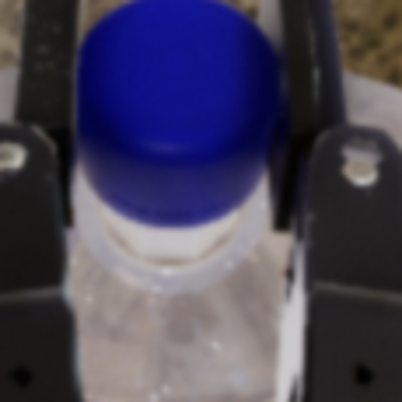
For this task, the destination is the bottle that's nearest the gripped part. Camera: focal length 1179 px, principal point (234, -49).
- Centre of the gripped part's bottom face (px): (173, 141)
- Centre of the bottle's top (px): (171, 160)
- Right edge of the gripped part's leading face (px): (270, 143)
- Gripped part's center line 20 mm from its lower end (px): (178, 64)
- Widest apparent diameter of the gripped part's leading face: 194 px
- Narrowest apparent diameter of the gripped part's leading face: 167 px
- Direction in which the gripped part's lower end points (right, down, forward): [-0.07, 0.66, 0.75]
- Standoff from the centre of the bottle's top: 0.82 cm
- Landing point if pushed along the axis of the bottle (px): (173, 158)
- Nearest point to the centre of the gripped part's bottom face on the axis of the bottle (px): (171, 143)
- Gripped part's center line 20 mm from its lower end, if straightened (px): (174, 94)
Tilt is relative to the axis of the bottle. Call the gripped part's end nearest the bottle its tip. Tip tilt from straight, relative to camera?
13° toward the camera.
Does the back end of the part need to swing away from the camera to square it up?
No
